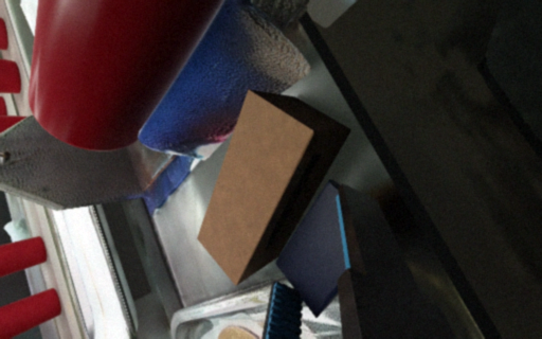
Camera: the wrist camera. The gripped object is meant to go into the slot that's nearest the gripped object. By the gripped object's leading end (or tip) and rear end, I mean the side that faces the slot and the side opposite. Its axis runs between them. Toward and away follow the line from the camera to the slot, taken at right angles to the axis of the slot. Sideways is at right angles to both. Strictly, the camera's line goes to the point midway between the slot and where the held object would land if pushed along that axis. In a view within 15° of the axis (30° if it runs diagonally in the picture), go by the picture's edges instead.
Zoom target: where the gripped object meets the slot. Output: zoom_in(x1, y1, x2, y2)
zoom_in(220, 80, 440, 300)
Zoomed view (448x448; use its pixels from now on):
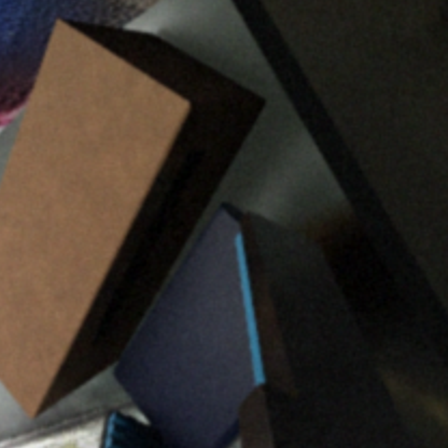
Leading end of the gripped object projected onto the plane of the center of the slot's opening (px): (138, 275)
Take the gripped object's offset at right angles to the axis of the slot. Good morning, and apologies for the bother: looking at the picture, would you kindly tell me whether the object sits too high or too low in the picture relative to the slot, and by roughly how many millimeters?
Too low, by 3.2 mm
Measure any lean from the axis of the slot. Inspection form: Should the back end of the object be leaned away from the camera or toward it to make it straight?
The back end should be leaned 5° away from the camera.
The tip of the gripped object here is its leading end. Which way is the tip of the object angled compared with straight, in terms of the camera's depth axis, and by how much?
Away from the camera, 5°
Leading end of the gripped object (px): (162, 296)
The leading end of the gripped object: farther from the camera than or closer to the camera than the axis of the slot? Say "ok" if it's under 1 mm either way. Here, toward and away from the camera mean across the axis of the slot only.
Farther
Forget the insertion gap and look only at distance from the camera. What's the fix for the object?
Move it toward the camera.
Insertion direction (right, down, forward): [-0.69, -0.56, 0.45]
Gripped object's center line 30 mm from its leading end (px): (245, 389)
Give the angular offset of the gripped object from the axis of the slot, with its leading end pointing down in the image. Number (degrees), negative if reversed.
-6
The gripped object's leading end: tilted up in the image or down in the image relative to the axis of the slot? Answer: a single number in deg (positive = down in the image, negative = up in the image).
-6
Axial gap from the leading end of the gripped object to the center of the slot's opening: 8.7 mm
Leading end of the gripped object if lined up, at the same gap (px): (164, 281)
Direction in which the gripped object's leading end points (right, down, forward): [-0.59, -0.61, 0.53]
